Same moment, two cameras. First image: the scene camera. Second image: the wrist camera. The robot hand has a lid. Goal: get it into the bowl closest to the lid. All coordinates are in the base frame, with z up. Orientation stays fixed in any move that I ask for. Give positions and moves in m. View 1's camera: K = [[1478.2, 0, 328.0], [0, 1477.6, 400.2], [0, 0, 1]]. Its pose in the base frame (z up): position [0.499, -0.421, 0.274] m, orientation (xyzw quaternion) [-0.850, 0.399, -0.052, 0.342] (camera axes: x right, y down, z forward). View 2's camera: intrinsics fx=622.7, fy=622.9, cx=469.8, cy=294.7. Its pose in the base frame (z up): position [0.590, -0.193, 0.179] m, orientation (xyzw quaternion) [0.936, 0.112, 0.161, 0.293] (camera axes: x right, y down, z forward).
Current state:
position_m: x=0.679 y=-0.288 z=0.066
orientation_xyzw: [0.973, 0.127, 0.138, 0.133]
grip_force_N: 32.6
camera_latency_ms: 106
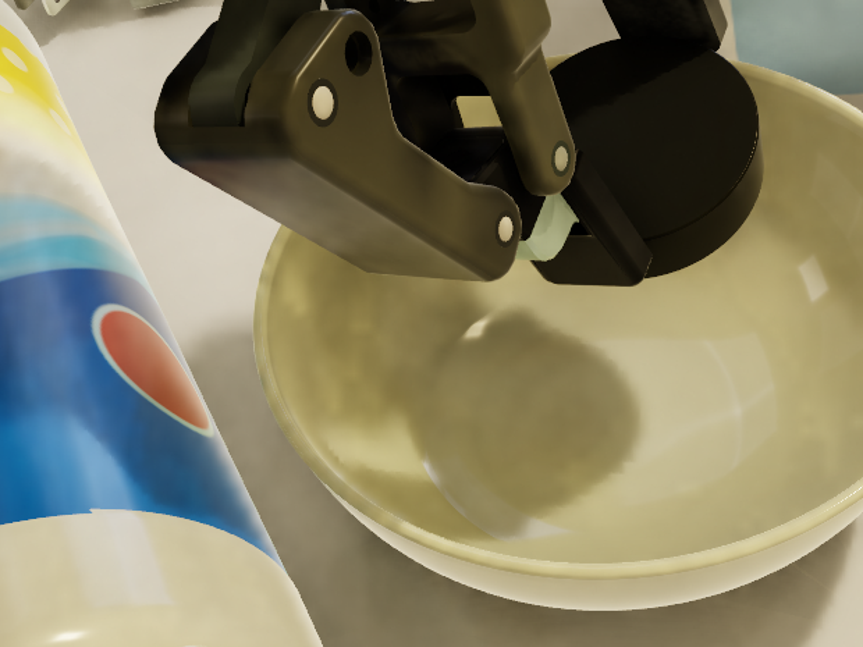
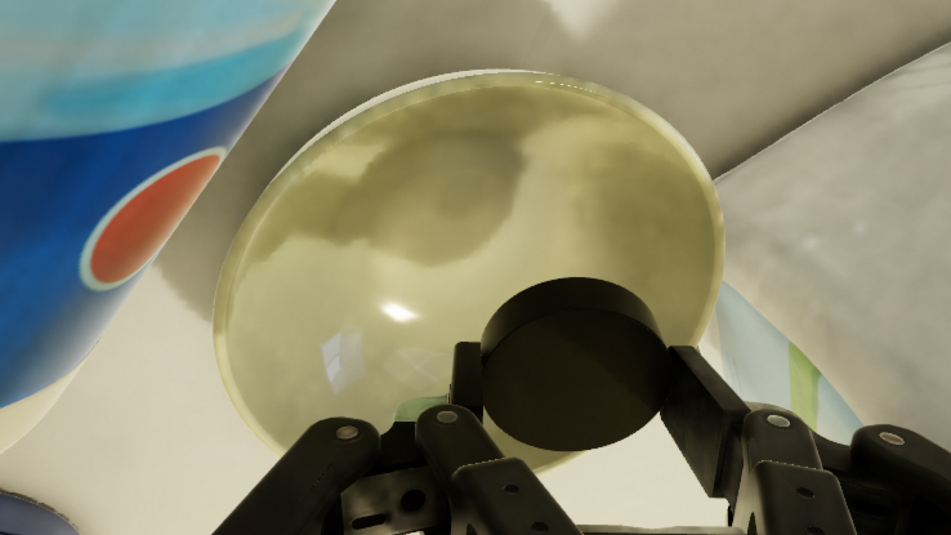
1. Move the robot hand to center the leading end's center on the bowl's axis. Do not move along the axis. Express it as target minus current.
x=-0.020 y=-0.004 z=0.000
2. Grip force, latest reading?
32.6 N
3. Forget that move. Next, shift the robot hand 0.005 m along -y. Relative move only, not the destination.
x=0.000 y=-0.005 z=0.000
